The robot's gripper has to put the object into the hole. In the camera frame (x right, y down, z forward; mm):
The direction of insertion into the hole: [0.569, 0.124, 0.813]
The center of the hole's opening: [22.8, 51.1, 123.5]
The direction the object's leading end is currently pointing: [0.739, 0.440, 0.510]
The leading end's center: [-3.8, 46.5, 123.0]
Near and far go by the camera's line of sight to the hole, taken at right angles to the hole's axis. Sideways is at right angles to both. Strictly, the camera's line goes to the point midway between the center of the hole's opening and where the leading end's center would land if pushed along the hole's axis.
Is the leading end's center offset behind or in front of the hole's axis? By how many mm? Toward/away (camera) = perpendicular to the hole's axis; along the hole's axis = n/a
17.4 mm behind
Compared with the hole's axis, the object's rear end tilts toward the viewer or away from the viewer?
away
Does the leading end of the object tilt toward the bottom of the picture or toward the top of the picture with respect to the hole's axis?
down
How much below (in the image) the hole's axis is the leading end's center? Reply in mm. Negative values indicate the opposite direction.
-12.7
